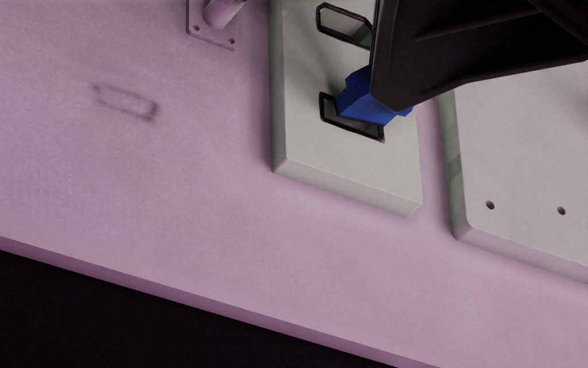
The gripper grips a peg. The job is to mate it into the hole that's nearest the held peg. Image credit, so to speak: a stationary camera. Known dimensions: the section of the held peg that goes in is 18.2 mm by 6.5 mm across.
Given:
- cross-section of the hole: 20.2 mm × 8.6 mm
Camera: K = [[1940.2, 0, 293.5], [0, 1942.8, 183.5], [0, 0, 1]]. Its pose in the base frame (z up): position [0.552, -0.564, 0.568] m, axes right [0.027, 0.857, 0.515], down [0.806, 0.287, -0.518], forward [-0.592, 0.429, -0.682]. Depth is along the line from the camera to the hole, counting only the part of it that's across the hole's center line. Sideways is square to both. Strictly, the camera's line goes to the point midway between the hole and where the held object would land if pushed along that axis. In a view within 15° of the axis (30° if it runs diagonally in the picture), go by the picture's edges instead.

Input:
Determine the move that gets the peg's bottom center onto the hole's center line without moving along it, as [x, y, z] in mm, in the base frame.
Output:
[-0.3, -0.5, 0.0]

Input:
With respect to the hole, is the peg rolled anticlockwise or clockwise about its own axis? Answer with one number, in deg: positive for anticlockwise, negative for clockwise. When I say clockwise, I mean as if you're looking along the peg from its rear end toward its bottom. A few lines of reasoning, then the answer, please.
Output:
Across its bottom, its midline runs from [356, 104] to [360, 121]
Matched to the hole, that would run from [358, 104] to [359, 121]
So it's rolled about 11° anticlockwise
Answer: 11

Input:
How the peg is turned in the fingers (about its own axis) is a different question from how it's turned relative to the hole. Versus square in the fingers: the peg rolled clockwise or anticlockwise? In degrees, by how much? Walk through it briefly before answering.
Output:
Across its bottom, its midline runs from [356, 104] to [360, 121]
Square in the fingers, that would run from [358, 104] to [358, 121]
So it's rolled about 14° anticlockwise
Answer: Anticlockwise, 14 deg

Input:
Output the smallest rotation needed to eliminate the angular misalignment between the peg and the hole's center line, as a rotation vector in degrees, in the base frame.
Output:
[3, 0, 0]

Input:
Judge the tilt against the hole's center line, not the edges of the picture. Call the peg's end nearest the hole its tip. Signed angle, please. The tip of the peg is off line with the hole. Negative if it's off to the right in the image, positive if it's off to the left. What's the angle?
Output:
3°

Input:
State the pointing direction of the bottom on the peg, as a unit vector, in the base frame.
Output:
[0.00, -0.05, -1.00]

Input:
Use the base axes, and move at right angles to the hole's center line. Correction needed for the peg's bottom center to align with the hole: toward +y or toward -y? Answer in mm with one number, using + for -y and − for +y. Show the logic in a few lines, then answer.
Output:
Move to the right ≈ -0.6 mm, along [0.58, 0.81, 0.00]
Move further from the camera ≈ 0.0 mm, along [-0.81, 0.58, 0.00]
y: -0.6 × 0.81 + 0.0 × 0.58 = -0.5 mm
Answer: 0.5
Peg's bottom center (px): [358, 113]
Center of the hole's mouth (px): [351, 117]
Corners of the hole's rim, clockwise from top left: [323, 96], [378, 115], [379, 137], [324, 118]
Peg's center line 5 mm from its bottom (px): [368, 104]
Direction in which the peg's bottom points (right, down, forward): [-0.56, 0.50, 0.66]
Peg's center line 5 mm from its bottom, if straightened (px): [367, 104]
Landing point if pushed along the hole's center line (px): [353, 118]
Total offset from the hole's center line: 0.6 mm
